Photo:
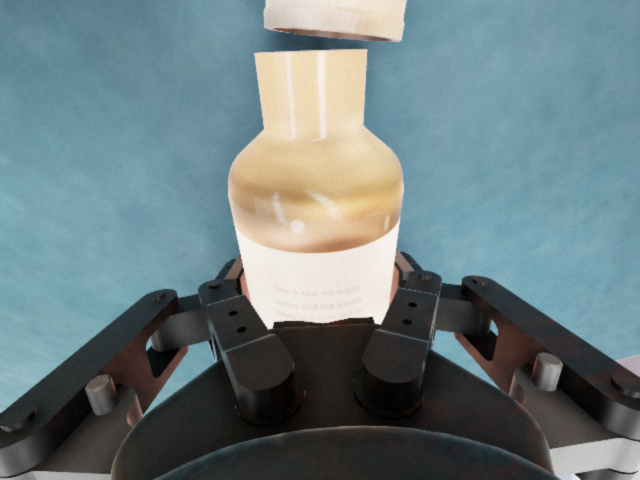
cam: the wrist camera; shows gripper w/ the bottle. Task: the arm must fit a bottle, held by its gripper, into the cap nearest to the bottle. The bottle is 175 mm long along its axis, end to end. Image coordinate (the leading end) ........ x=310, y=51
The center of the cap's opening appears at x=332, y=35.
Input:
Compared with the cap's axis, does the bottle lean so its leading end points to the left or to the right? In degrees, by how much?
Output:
left, 6°
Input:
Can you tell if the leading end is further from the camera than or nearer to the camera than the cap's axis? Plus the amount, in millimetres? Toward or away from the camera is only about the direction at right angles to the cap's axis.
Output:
Hard to tell from this view: somewhere between 19 mm nearer and 3 mm further. A closer look or another angle would help.
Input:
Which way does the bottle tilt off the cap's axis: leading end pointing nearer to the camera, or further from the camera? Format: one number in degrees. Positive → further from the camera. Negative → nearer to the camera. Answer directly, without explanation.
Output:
-1
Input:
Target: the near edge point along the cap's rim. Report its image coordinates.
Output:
x=335, y=31
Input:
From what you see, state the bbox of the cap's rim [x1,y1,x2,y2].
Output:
[271, 27, 393, 41]
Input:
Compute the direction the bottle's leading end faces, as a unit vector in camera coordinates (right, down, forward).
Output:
[-0.03, -0.83, -0.56]
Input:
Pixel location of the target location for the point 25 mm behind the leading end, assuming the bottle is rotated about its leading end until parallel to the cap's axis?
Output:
x=306, y=135
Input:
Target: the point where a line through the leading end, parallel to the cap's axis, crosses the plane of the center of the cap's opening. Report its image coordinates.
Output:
x=311, y=32
